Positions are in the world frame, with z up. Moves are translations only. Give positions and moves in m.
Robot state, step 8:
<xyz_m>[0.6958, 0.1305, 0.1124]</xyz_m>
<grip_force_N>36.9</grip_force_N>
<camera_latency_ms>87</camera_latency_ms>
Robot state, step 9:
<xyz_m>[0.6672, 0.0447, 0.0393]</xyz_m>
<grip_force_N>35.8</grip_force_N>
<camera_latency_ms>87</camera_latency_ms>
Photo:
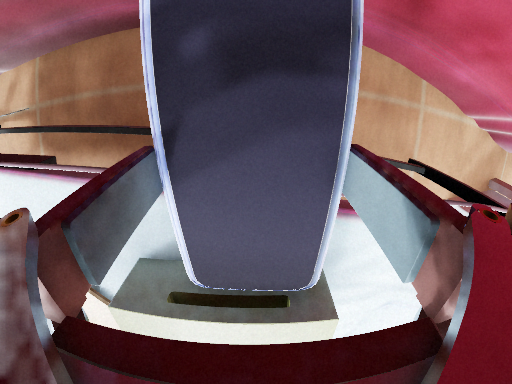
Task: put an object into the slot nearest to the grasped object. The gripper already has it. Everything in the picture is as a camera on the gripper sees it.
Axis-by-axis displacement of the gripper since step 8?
[-0.0286, -0.0858, -0.0731]
